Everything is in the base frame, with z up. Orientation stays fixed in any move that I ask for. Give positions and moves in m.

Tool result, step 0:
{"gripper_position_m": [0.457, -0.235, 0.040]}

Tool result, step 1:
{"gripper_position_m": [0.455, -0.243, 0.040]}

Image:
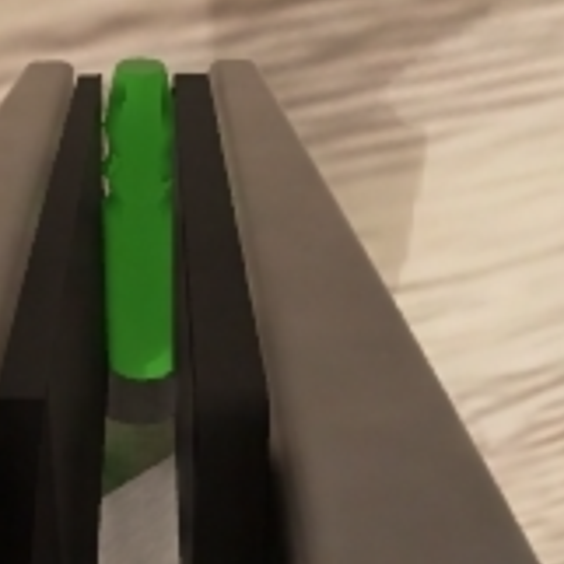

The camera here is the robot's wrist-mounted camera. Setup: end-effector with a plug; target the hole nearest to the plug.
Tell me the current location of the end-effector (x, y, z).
[0.455, -0.243, 0.040]
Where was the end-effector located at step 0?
[0.457, -0.235, 0.040]
